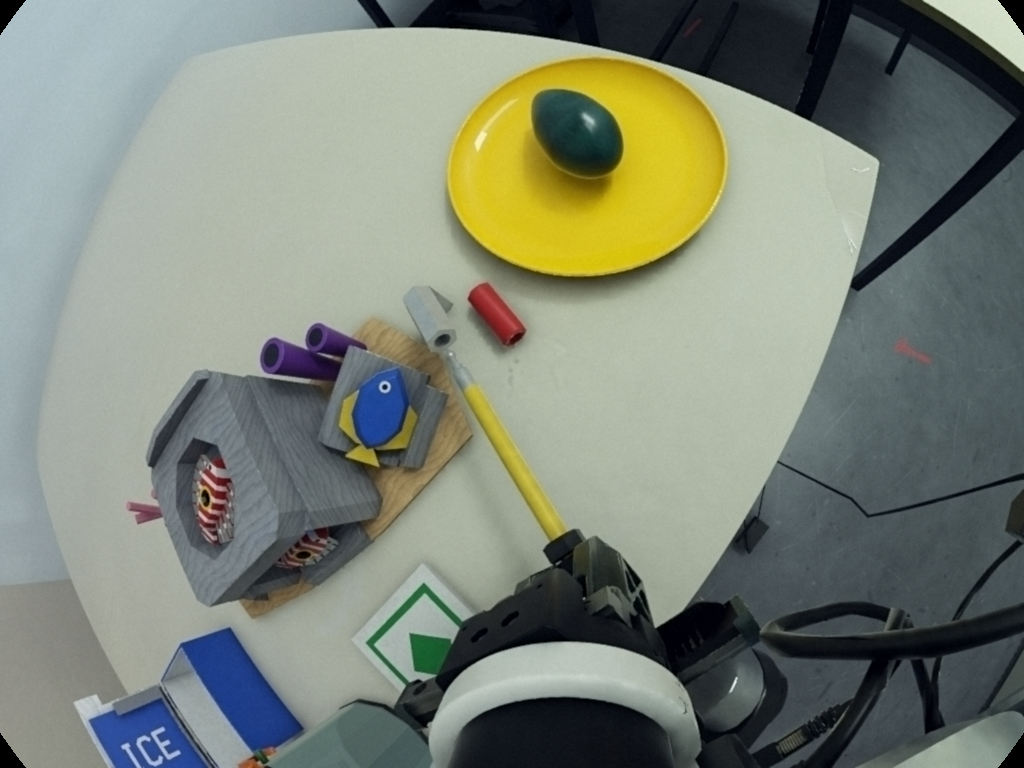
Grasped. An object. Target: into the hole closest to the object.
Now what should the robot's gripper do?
Move the object 2.1 mm away from the viewer. Then push it straight in.
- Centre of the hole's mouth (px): (442, 340)
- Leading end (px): (447, 350)
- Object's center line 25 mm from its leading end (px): (466, 383)
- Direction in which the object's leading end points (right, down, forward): [-0.49, -0.74, 0.46]
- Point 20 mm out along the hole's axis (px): (456, 365)
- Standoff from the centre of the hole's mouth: 9.2 mm
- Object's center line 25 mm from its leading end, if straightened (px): (466, 382)
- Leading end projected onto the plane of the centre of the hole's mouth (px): (440, 338)
